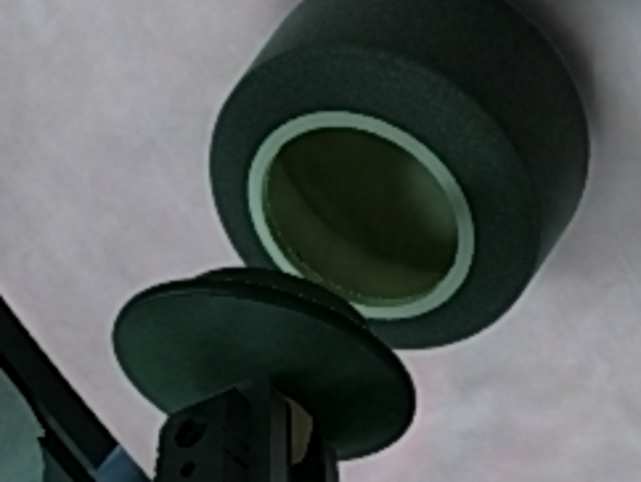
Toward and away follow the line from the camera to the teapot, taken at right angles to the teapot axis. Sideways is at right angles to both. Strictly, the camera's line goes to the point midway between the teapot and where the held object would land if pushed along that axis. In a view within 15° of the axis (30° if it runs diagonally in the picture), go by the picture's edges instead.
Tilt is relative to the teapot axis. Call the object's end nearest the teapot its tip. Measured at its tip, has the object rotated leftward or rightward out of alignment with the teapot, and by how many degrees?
Leftward, 15°
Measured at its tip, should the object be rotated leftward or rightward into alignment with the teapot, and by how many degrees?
Rightward, 15°
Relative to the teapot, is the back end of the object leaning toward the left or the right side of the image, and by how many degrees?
Toward the right side, 15 degrees
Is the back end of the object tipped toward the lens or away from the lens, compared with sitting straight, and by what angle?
Away from the lens, 6°
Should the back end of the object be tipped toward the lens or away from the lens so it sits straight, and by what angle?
Toward the lens, 6°
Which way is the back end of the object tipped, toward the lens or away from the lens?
Away from the lens
